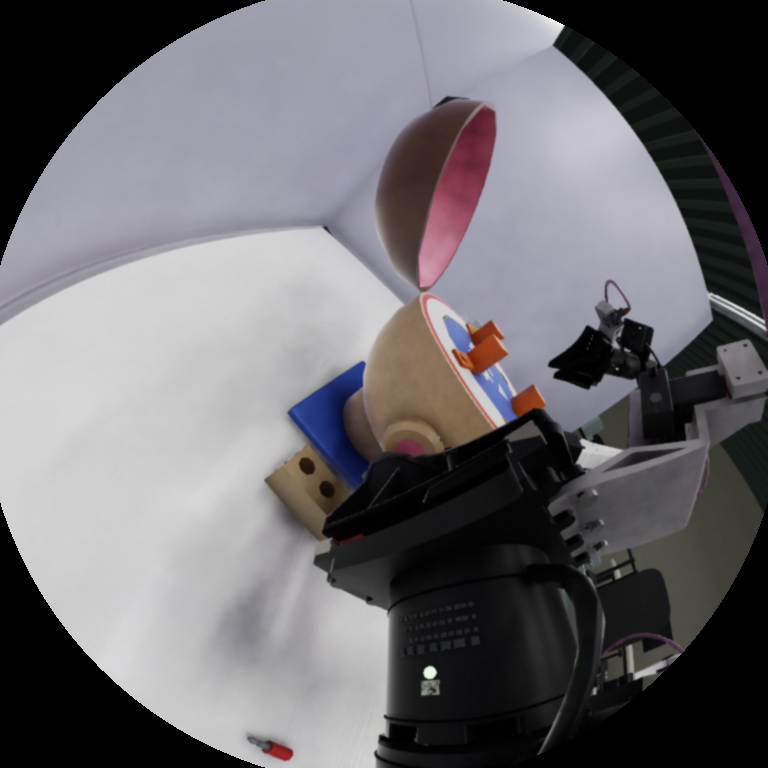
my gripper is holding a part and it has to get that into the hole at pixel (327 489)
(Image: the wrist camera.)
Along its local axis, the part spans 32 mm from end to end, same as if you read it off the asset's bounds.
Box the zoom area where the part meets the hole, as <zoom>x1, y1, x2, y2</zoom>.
<zoom>290, 450, 390, 550</zoom>
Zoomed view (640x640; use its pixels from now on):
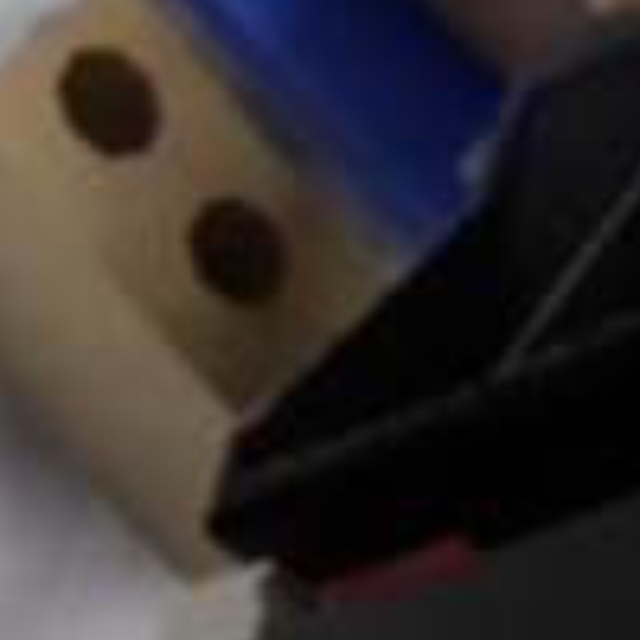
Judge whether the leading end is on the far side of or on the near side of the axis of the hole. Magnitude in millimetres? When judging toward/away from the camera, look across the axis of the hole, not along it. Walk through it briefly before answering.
Leading end at (467, 173), hole at (238, 251)
Gap along the axis ≈ 25.0 mm
Pushed straight in, it lands at (335, 240)
Its miss has a component of 90.2 px to the far side
Scale that way ≈ 6.46 px/mm
Offset = 90.2 / 6.46 = 14.0 mm
=> Far side, 14.0 mm
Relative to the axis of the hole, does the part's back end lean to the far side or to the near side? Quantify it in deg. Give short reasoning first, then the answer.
Leading end at (467, 173)
10 mm back along its center line: (534, 148)
If it were straight, that would be at (527, 142)
The difference has a component of 3.9 px to the far side
At about 6.19 px/mm, that's 3.9 / 6.19 = 0.6 mm
Its back end leans asin(0.6 / 10) = 3° that way, so its leading end points to the near side
=> Far side, 3°
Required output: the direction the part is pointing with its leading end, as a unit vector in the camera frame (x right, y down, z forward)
[-0.76, 0.46, 0.46]
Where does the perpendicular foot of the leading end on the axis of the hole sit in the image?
(368, 183)
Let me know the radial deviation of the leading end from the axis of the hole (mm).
14.5 mm
